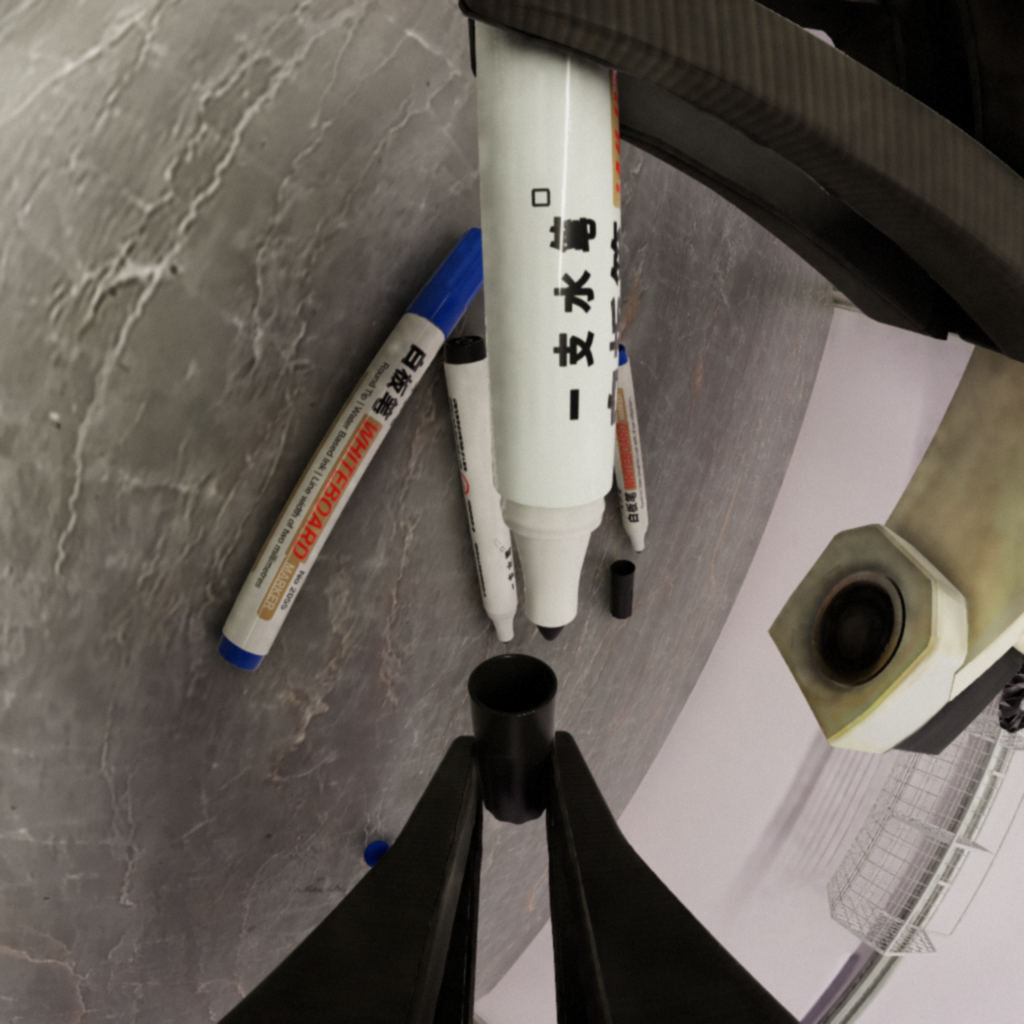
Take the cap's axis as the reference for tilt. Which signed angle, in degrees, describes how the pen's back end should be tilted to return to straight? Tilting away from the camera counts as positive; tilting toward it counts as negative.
+2°

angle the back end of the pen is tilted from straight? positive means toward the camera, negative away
+2°

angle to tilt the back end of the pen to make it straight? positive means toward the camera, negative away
-2°

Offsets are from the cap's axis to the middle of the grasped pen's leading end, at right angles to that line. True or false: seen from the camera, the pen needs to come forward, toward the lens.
False

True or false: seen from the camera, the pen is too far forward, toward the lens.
True

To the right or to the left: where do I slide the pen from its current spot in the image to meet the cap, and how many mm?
To the left, 5.6 mm
